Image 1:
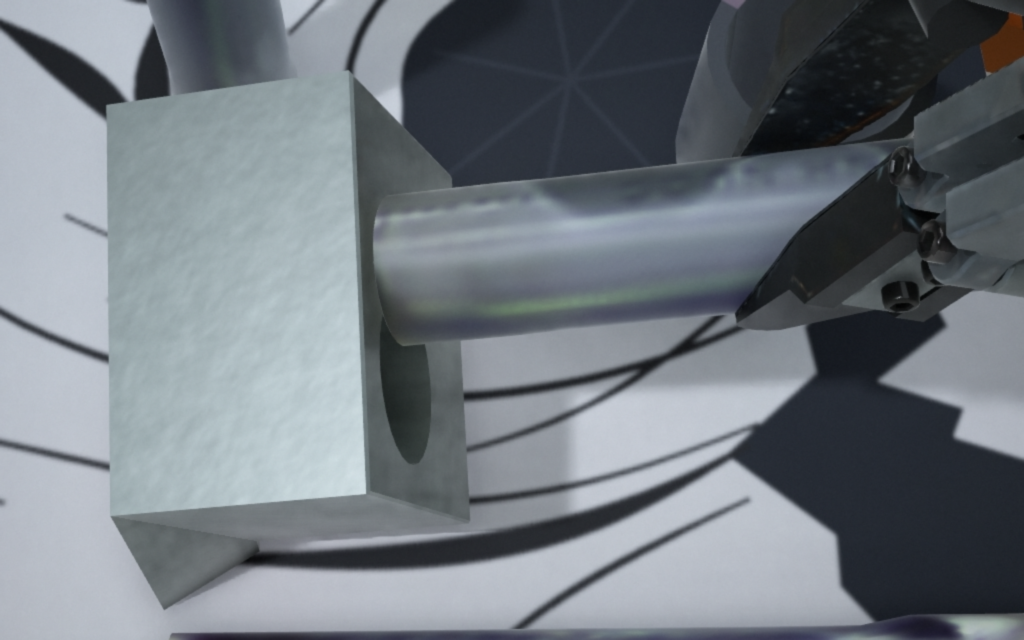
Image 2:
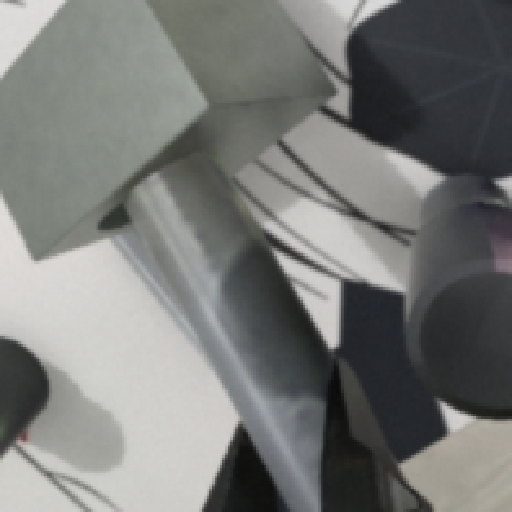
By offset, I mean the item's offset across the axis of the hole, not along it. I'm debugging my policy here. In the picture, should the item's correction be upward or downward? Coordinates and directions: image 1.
Downward
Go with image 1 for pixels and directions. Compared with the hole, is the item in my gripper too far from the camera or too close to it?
It's too close to the camera.
